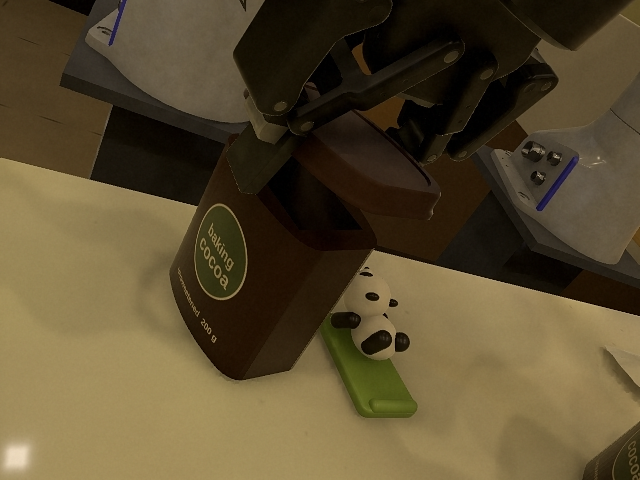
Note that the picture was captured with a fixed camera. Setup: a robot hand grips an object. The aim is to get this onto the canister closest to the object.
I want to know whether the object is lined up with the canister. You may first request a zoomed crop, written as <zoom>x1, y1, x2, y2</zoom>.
<zoom>120, 50, 480, 410</zoom>
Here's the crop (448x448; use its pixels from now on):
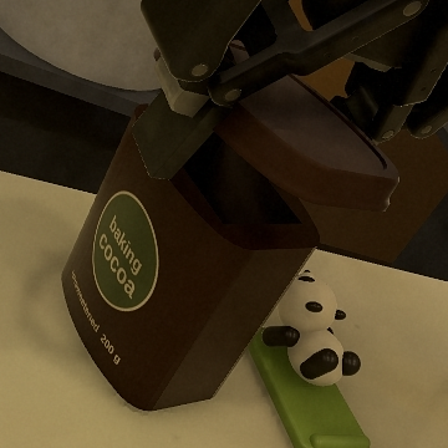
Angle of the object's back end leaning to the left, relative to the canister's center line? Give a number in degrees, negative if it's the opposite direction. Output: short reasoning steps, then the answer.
Bottom at (266, 127)
10 mm back along its center line: (280, 103)
If it were straight, that would be at (279, 104)
The difference has a component of 0.2 px to the right
At about 2.83 px/mm, that's 0.2 / 2.83 = 0.1 mm
Its back end leans asin(0.1 / 10) = 1° that way, so its bottom points to the left
Answer: -1
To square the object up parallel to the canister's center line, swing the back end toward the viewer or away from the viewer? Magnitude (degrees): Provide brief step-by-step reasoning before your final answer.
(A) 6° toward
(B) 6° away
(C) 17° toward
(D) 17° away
Bottom at (266, 127)
10 mm back along its center line: (280, 103)
If it were straight, that would be at (279, 104)
The difference has a component of 1.1 px away from the viewer
At about 1.02 px/mm, that's 1.1 / 1.02 = 1.1 mm
Its back end leans asin(1.1 / 10) = 6° that way, so its bottom points toward the viewer
Answer: A
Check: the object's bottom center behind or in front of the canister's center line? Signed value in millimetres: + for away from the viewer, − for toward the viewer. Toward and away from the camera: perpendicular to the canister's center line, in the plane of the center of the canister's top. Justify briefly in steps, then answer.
Bottom at (266, 127), canister at (225, 172)
Gap along the axis ≈ 37.1 mm
Pushed straight on, it lands at (222, 204)
Its miss has a component of 29.6 px toward the viewer
Scale that way ≈ 1.2 px/mm
Offset = 29.6 / 1.2 = 24.7 mm
Answer: -24.7
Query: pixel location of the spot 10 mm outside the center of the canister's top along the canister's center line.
(236, 153)
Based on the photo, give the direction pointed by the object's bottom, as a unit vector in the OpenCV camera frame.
[-0.47, 0.78, 0.42]
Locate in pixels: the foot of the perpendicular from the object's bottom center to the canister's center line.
(267, 98)
